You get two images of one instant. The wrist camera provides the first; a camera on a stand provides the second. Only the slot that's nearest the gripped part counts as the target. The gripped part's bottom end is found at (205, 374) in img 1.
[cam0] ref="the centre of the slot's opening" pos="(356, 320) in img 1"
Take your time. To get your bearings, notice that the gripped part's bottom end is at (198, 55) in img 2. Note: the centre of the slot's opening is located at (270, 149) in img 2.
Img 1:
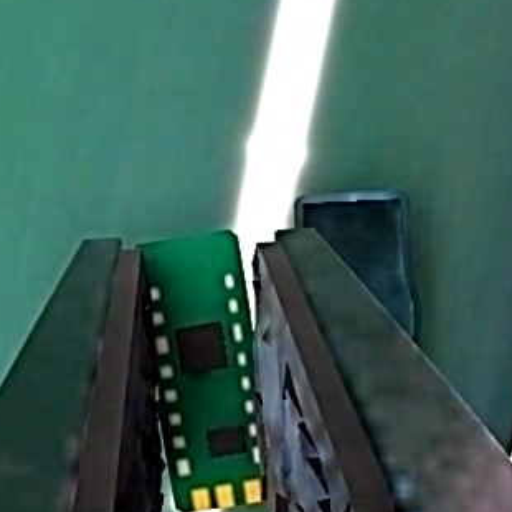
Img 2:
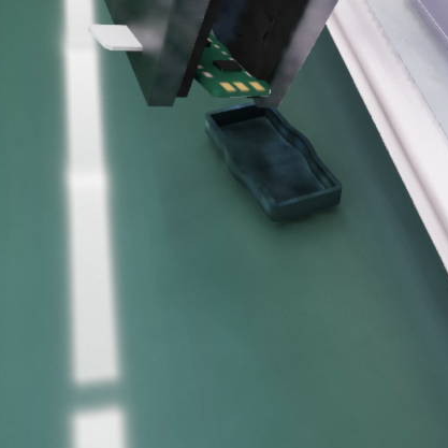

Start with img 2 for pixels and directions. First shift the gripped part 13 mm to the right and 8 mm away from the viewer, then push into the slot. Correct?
No. Swing the gripped part's back end 12 degrees to the left and 8 degrees toward the viewer, pivoting on its leading end. Then make that move, and push it straight in.
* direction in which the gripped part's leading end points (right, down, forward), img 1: [0.00, -0.03, 1.00]
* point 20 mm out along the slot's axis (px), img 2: (274, 56)
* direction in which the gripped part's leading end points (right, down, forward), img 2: [-0.27, 0.75, 0.60]
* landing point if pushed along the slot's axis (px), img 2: (204, 171)
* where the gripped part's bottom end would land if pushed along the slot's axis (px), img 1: (245, 334)

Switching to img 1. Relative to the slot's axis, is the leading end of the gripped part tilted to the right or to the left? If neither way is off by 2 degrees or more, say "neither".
left
